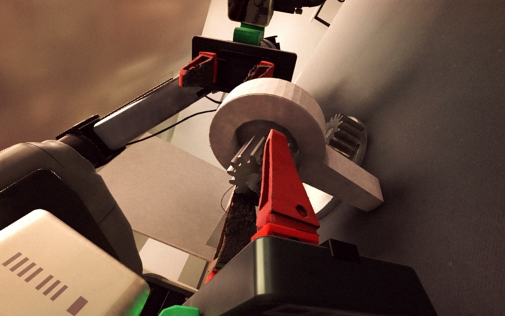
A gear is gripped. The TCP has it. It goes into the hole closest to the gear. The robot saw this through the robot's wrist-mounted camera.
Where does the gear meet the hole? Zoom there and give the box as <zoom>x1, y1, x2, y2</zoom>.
<zoom>190, 70, 360, 240</zoom>
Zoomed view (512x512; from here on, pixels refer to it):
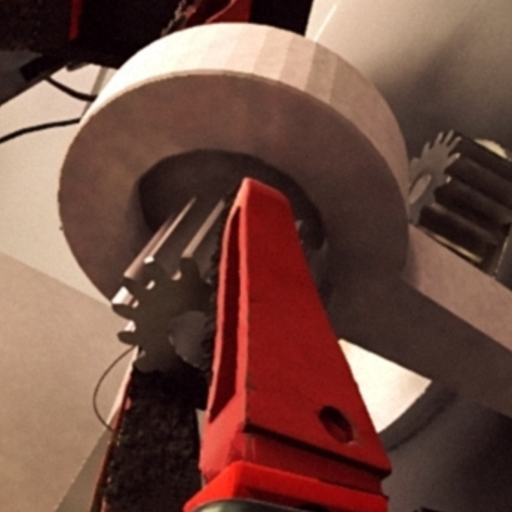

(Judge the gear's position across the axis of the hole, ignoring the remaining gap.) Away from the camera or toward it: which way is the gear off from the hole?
away

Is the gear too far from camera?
Yes

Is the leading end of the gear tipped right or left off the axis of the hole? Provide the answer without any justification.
right

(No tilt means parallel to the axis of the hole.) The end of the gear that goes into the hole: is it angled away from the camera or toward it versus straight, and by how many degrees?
Away from the camera, 2°

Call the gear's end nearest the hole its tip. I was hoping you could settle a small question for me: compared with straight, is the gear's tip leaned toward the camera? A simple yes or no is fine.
No

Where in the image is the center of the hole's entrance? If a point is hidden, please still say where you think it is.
(222, 238)

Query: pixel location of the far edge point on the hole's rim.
(202, 308)

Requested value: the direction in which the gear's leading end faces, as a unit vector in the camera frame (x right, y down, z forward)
[0.38, -0.56, 0.74]

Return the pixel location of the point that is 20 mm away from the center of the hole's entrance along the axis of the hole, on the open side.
(202, 297)

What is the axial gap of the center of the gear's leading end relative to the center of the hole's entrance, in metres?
0.0038 m

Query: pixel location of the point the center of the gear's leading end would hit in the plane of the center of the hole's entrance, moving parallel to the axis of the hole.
(246, 261)
